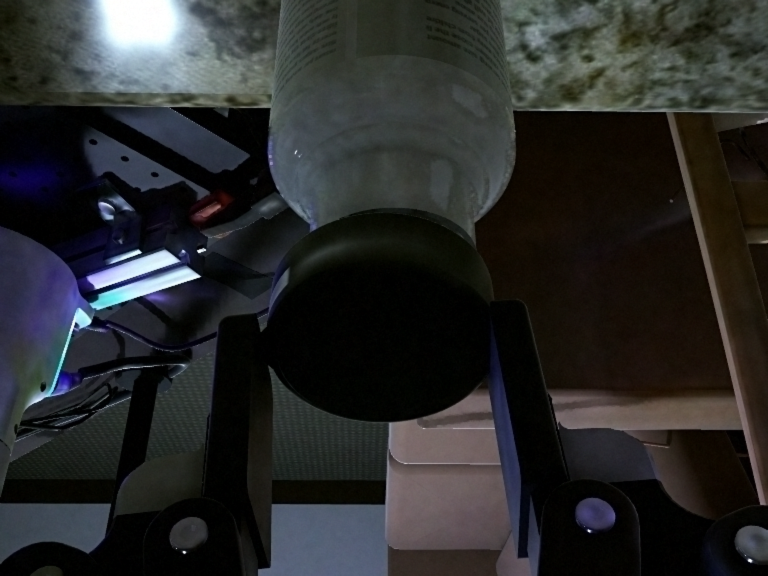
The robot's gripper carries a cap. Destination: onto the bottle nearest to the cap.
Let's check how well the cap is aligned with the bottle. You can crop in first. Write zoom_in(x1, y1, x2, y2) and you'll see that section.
zoom_in(210, 60, 540, 390)
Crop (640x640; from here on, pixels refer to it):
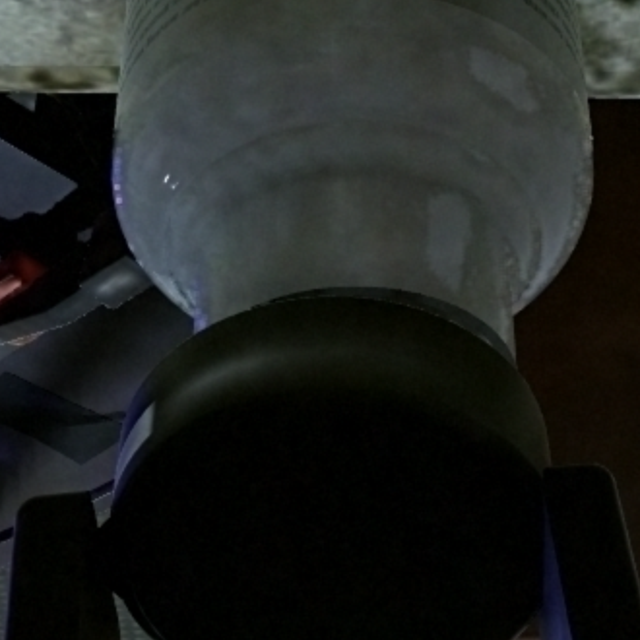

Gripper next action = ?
Tilt the cap's back end 14° farther from the camera, pivoting on its leading end. Move the cap 1.9 mm right. Then slide it straight on.

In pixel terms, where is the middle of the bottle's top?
(353, 386)

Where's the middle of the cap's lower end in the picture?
(333, 461)

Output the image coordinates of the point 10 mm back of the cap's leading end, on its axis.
(334, 538)

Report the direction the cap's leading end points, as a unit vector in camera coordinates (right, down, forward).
[-0.01, -0.69, 0.73]

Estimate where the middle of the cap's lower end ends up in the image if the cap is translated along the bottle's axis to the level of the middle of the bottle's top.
(333, 387)
